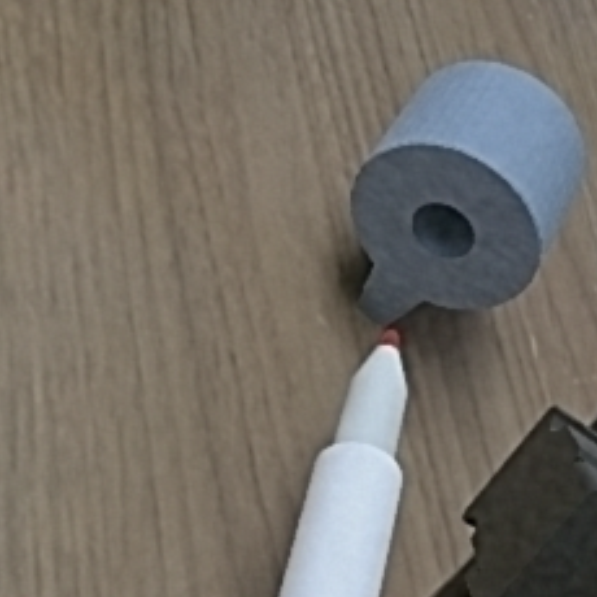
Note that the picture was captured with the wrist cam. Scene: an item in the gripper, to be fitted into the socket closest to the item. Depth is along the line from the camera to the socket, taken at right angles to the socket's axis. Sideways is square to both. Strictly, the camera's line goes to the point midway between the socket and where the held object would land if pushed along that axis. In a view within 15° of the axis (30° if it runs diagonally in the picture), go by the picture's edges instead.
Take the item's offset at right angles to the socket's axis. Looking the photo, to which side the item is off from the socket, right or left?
Right
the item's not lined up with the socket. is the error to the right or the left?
to the right
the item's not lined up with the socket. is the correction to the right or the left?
to the left
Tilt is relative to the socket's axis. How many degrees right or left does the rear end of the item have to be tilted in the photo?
12° left.
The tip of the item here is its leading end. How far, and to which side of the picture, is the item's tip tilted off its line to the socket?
12° to the left
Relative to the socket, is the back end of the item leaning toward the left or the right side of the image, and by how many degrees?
Toward the right side, 12 degrees
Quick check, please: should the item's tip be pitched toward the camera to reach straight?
Yes
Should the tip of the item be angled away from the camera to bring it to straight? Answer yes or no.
no
